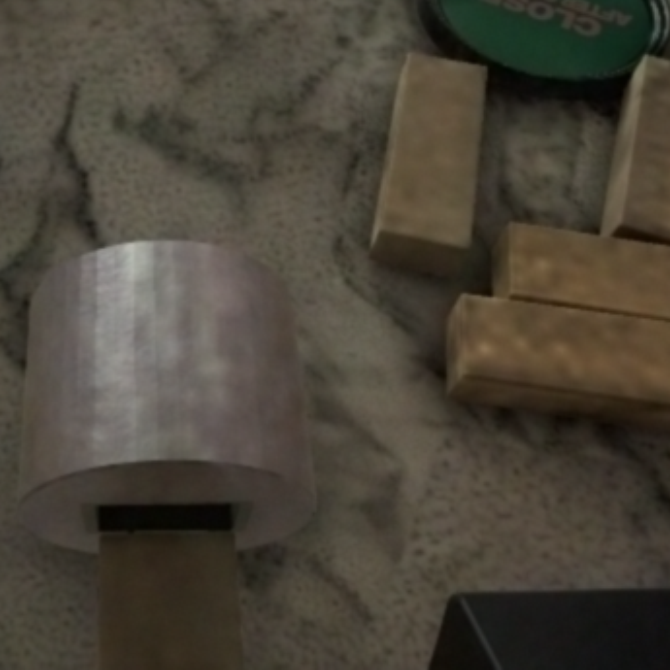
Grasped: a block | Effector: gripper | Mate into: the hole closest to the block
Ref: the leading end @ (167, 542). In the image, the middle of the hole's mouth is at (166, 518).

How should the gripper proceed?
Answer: Turn the block 2° clockwise, as seen from its tail end. Shift the block 2.7 mm towards the camera. Then guide it straight in.

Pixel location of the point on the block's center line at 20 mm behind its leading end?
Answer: (170, 652)

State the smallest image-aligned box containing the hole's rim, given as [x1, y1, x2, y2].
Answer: [93, 503, 240, 531]

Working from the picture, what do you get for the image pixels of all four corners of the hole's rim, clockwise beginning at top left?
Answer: (93, 505), (240, 503), (233, 529), (98, 531)

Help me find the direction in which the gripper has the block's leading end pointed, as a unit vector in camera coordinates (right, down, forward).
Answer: [-0.01, -0.85, 0.52]

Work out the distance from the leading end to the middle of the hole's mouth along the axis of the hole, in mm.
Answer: 3.9 mm

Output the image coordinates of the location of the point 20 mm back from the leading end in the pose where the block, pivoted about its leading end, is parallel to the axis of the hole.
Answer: (170, 652)

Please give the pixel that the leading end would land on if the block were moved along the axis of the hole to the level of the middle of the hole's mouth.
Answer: (166, 522)
